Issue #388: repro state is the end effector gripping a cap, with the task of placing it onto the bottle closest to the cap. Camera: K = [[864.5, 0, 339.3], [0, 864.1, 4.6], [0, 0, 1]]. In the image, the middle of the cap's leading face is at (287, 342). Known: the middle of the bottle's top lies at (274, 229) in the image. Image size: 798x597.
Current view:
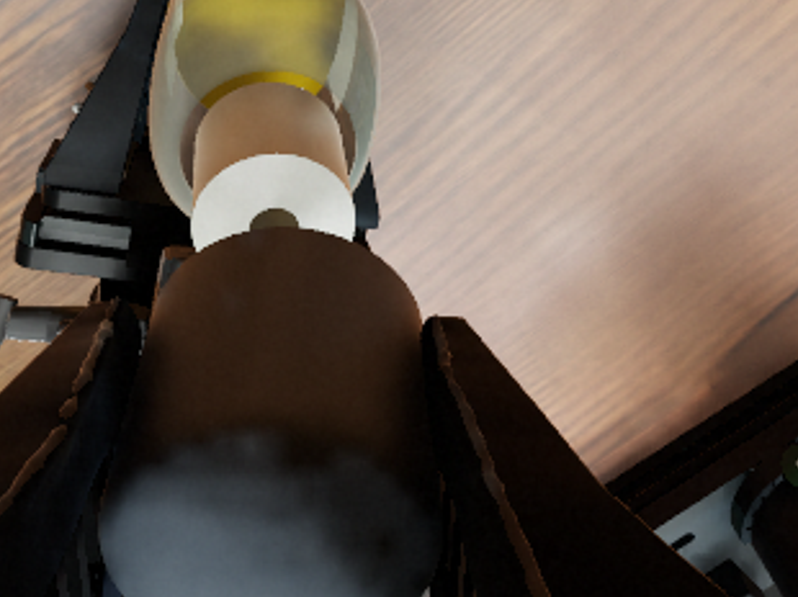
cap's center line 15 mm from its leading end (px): (278, 448)
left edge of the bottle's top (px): (190, 236)
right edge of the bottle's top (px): (356, 221)
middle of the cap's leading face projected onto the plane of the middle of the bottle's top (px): (275, 179)
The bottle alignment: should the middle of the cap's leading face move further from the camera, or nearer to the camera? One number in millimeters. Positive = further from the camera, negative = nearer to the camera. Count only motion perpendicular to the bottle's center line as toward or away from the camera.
9.1
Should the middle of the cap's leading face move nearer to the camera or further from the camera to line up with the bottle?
further
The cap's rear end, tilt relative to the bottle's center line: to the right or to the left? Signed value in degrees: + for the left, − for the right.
6
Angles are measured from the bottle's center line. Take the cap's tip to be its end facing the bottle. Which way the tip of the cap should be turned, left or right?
It should be turned to the left.
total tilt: 6 degrees
